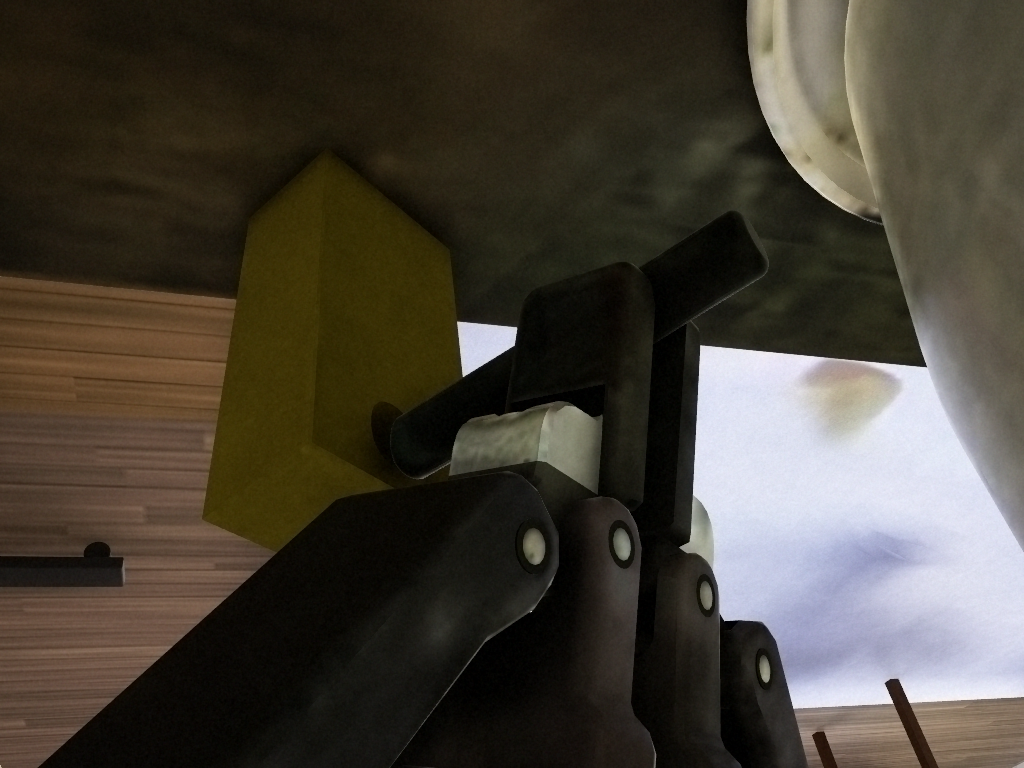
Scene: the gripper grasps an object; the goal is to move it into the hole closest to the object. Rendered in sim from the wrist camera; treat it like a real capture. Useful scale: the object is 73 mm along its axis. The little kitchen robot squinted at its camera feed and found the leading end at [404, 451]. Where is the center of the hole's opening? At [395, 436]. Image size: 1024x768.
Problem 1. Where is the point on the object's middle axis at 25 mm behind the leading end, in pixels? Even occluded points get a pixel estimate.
[508, 388]
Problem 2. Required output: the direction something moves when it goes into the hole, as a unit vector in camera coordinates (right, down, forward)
[-0.76, 0.50, 0.41]
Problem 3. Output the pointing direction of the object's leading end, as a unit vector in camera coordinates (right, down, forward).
[-0.77, 0.47, 0.44]
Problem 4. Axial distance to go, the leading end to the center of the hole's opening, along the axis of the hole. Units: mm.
3.9 mm
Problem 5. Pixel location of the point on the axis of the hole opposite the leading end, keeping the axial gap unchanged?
[410, 426]
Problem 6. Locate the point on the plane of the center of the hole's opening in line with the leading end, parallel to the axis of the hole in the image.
[389, 461]
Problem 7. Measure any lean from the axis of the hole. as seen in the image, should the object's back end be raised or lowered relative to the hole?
it should be raised.
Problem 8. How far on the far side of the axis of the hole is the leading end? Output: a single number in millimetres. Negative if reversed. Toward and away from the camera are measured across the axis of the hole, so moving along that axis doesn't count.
-6.6
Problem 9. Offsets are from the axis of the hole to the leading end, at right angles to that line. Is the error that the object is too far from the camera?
No
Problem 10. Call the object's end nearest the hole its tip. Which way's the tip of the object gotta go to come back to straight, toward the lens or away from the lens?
Toward
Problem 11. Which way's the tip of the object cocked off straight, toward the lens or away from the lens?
Away
